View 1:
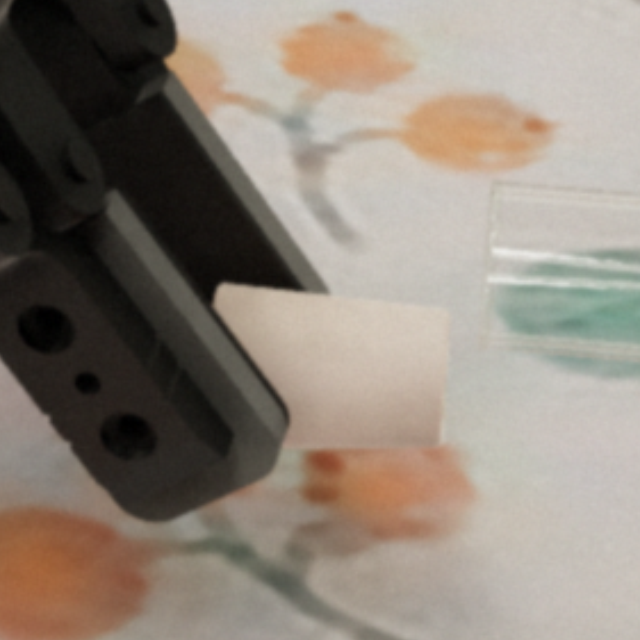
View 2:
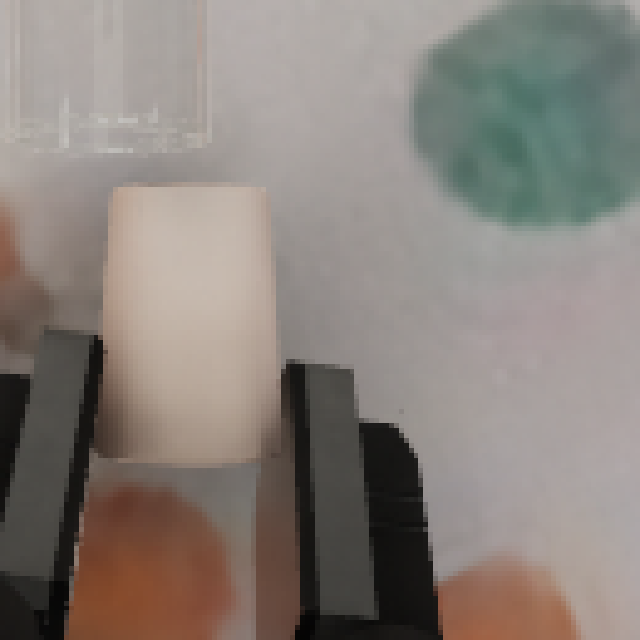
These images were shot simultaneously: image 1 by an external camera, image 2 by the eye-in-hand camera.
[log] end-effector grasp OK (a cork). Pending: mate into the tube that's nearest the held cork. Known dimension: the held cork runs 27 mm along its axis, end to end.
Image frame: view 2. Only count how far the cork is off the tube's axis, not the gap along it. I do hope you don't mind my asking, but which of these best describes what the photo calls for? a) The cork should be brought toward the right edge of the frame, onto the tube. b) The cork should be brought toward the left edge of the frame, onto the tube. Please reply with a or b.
b
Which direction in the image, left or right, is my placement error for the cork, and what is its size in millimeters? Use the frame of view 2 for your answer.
Right, 8 mm
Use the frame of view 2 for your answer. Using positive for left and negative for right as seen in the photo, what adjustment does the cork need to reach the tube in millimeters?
+8 mm
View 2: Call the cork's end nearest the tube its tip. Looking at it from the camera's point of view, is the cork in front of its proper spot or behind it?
behind
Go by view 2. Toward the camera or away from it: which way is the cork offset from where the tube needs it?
Away
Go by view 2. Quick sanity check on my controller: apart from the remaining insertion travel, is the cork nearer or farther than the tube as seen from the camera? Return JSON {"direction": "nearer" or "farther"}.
{"direction": "farther"}
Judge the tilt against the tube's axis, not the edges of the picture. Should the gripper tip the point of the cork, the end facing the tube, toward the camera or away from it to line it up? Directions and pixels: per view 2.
Away from it
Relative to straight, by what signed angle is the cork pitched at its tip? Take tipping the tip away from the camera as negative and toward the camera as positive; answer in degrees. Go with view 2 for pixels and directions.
+2°
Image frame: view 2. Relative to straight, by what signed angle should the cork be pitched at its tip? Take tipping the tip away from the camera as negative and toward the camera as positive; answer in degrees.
-2°
